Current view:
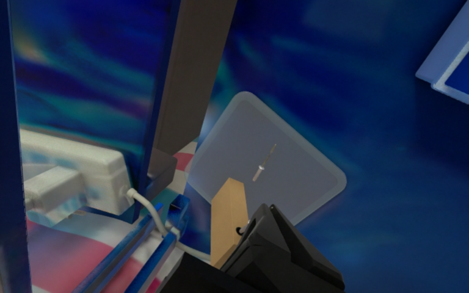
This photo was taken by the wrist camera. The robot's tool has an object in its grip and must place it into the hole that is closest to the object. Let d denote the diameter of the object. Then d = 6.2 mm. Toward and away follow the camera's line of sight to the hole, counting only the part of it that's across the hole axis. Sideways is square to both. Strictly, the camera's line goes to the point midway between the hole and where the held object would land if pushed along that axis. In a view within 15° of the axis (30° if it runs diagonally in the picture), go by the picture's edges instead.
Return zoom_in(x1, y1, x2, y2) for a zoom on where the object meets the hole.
zoom_in(180, 180, 280, 280)
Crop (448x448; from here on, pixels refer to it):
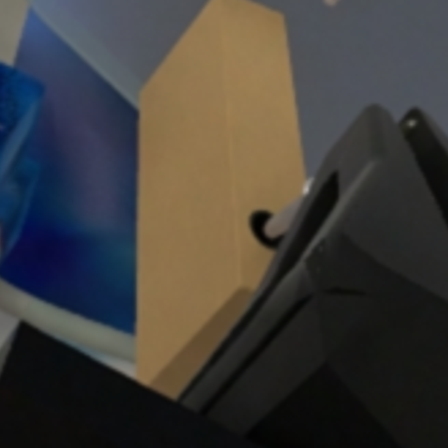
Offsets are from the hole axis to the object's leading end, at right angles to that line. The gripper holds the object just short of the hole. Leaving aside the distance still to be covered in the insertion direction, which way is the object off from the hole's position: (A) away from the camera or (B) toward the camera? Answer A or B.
B
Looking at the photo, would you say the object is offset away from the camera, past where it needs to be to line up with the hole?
No
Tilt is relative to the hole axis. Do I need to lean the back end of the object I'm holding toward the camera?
No.
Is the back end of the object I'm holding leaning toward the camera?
Yes.
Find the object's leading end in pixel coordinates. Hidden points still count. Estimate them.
[268, 231]
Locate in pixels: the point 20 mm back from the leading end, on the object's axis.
[326, 188]
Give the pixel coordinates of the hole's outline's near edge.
[260, 239]
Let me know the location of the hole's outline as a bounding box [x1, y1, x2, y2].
[252, 213, 285, 247]
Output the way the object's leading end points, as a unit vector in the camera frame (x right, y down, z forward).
[-0.49, 0.59, 0.65]
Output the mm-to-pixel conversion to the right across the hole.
5.5
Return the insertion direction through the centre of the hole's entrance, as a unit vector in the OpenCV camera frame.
[-0.52, 0.72, 0.46]
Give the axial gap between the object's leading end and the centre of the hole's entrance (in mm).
2.3
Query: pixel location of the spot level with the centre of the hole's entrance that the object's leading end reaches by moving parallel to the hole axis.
[262, 238]
